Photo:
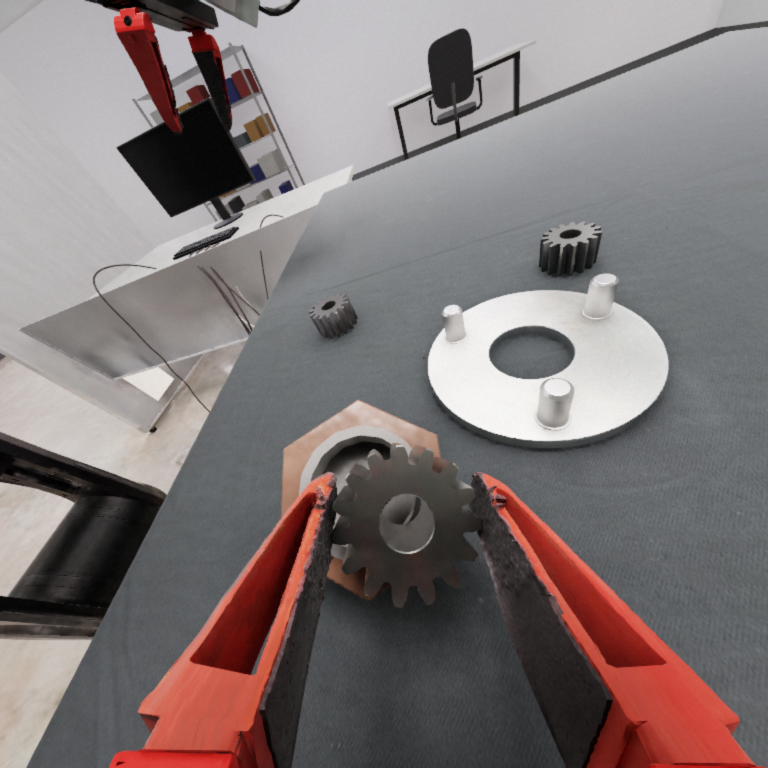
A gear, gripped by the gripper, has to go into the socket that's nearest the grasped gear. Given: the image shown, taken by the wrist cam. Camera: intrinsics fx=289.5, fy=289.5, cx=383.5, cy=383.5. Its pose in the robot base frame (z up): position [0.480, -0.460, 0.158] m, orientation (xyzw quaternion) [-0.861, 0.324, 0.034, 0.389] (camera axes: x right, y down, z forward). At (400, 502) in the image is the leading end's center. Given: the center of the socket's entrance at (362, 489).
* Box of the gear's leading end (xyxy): [342, 443, 458, 565]
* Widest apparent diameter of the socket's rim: 115 px
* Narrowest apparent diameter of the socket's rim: 106 px
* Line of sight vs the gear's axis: 13 degrees

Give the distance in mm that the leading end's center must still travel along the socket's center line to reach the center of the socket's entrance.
Hard to tell when looking along the axis: probably 5 to 19 mm. A look from the side would help.
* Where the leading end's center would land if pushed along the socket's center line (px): (399, 501)

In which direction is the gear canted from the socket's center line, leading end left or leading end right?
Left

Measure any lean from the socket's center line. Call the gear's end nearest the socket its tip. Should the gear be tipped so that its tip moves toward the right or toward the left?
Its tip should move toward the right.

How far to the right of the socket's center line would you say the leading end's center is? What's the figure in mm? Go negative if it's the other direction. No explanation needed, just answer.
14.6

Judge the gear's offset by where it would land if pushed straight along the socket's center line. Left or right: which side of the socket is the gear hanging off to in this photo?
right

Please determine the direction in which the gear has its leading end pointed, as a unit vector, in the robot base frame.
[0.07, 0.61, -0.79]

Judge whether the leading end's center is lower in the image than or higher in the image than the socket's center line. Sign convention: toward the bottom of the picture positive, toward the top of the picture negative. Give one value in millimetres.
4.5

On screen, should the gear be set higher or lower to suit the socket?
higher

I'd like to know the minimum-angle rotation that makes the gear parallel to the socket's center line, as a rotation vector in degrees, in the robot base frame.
[-10, 4, 2]

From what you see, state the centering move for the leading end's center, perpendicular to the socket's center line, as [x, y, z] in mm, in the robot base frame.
[-8.7, 11.2, 5.8]

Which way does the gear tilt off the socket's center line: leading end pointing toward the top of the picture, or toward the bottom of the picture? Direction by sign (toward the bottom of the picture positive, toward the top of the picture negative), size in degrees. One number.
-10

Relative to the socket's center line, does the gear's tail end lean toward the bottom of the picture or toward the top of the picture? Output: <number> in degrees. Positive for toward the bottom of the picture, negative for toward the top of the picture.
10
